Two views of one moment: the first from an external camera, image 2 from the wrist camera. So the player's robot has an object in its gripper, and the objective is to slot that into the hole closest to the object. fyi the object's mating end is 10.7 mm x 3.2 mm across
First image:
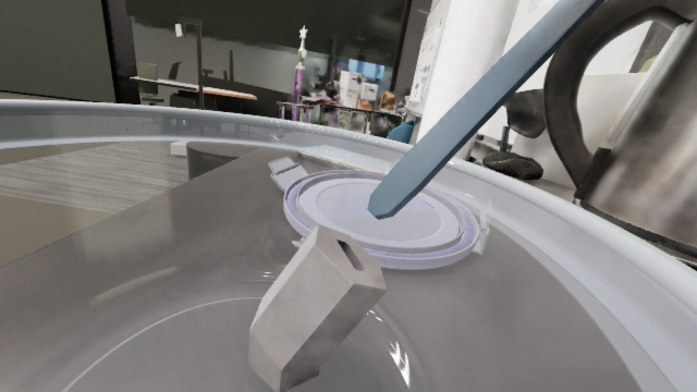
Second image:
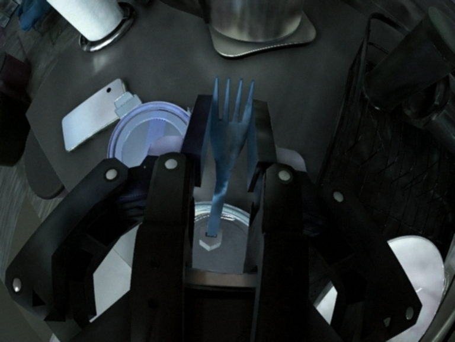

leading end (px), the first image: [372, 214]
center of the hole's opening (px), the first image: [351, 255]
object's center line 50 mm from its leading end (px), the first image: [508, 75]
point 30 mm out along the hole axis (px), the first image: [416, 173]
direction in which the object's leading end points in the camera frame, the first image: [-0.69, 0.72, 0.09]
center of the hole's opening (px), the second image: [211, 234]
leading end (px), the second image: [211, 235]
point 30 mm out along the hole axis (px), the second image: [212, 228]
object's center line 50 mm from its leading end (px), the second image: [215, 213]
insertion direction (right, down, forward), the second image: [-0.12, 0.49, 0.86]
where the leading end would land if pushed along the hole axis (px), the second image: [211, 237]
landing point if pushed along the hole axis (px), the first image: [342, 252]

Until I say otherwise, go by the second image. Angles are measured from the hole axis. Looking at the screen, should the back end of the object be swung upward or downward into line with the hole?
downward

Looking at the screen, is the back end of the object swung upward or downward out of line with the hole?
upward

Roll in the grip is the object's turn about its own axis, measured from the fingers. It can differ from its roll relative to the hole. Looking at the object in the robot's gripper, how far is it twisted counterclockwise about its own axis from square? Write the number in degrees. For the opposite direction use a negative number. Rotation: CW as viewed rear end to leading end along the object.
2

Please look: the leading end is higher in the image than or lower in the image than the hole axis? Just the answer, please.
lower

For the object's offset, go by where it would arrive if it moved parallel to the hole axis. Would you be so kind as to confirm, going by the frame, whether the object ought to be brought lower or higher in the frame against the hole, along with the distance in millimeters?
Higher, 3.8 mm
